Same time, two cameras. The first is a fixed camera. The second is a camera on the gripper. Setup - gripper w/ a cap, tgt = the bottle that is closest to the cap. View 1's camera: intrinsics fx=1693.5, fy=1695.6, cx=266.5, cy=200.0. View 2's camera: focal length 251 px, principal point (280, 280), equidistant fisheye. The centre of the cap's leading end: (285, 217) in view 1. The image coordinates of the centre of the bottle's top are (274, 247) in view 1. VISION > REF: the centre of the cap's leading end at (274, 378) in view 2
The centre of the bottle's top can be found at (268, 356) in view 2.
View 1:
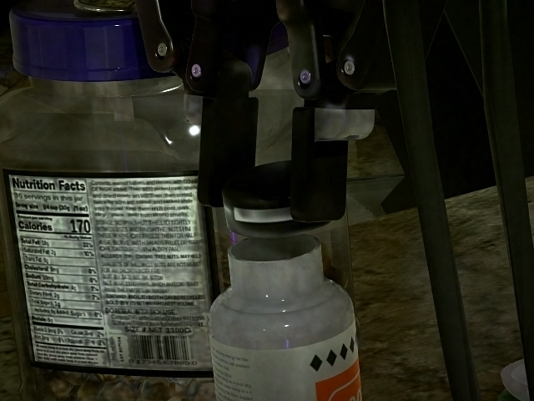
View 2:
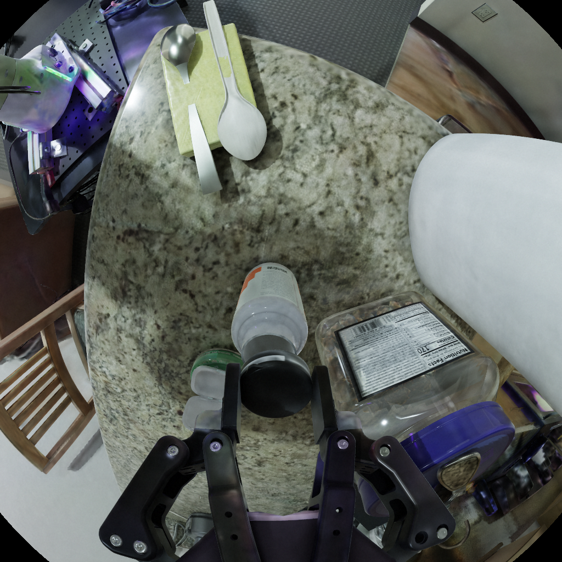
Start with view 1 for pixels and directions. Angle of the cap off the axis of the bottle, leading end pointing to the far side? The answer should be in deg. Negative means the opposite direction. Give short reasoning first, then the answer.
If it were straight, the cap would be seen about 73° from end-on
It's seen about 71° from end-on
Its rear end leans 73 - 71 = 2° to the near side, so its leading end points to the far side
=> 2
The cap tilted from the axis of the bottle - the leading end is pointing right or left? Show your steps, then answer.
Leading end at (285, 217)
10 mm back along its center line: (280, 190)
If it were straight, that would be at (282, 189)
The difference has a component of 1.4 px left
At about 2.93 px/mm, that's 1.4 / 2.93 = 0.5 mm
Its rear end leans asin(0.5 / 10) = 3° that way, so its leading end points right
=> right
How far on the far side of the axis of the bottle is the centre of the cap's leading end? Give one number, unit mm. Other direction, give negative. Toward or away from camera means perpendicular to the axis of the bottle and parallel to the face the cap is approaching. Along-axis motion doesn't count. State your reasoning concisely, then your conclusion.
View 1: leading end at (285, 217), bottle at (274, 247)
View 2: leading end at (274, 378), bottle at (268, 356)
Let g be the gap along the axis, d the offset away from view 1's camera, and s the offset to the right in view 1
s ≈ 4.7 mm
In view 1 it looks 9.7 mm out along the axis: 0.95 g + 0.31 d = 9.7
In view 2 it looks 3.7 mm across the axis (right is positive): 0.69 d - 0.73 s = 3.7
Solving: g = 6.8 mm, d = 10.3 mm
=> 10.3
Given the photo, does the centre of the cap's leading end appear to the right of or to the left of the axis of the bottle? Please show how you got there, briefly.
Leading end at (285, 217), bottle at (274, 247)
Gap along the axis ≈ 6.9 mm
Pushed straight on, it lands at (286, 236)
Its miss has a component of 13.8 px right
Scale that way ≈ 2.93 px/mm
Offset = 13.8 / 2.93 = 4.7 mm
=> right
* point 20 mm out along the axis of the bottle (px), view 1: (268, 190)
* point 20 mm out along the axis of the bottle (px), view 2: (268, 380)
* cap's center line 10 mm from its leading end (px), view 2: (275, 389)
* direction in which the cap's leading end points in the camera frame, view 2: [-0.04, -0.30, 0.95]
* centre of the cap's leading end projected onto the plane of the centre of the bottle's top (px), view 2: (274, 370)
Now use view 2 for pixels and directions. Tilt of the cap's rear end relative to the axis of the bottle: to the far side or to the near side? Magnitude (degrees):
near side, 3°
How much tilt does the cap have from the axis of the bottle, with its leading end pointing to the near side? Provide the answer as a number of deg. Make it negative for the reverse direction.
-3
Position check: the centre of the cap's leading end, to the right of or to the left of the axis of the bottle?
right
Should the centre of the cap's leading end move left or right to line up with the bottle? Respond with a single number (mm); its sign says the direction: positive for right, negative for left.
-3.5
